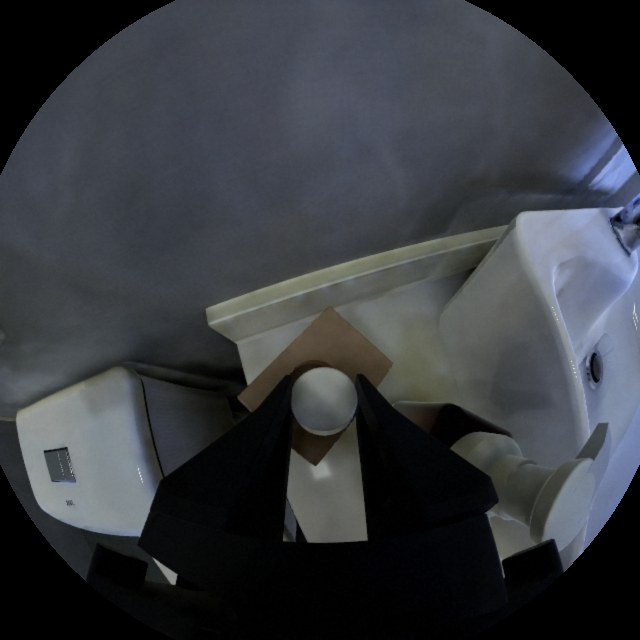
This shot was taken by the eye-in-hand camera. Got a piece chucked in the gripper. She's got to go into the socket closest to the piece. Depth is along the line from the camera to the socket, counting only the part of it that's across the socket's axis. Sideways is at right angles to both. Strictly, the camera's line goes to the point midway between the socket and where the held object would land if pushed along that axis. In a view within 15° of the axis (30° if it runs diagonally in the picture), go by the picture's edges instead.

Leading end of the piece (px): (324, 405)
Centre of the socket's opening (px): (315, 388)
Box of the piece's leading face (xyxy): [293, 377, 354, 435]
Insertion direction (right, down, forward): [-0.25, 0.42, 0.87]
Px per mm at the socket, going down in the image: 1.7
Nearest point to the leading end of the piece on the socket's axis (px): (324, 383)
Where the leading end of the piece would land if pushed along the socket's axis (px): (315, 408)

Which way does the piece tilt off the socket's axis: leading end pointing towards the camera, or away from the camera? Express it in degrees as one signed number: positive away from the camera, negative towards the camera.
10

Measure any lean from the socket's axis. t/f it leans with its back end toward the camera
true

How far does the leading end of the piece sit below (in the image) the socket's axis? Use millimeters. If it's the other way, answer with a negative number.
10.1

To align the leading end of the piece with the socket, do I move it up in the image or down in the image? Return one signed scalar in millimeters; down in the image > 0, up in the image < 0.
-10.1

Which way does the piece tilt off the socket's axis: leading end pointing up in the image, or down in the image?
Down

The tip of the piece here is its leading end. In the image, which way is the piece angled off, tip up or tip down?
Tip down

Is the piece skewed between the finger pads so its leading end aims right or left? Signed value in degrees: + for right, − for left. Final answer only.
0

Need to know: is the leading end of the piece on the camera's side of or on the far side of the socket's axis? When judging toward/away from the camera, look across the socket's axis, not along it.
Camera's side

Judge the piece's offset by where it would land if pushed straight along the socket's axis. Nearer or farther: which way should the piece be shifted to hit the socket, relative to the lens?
Farther
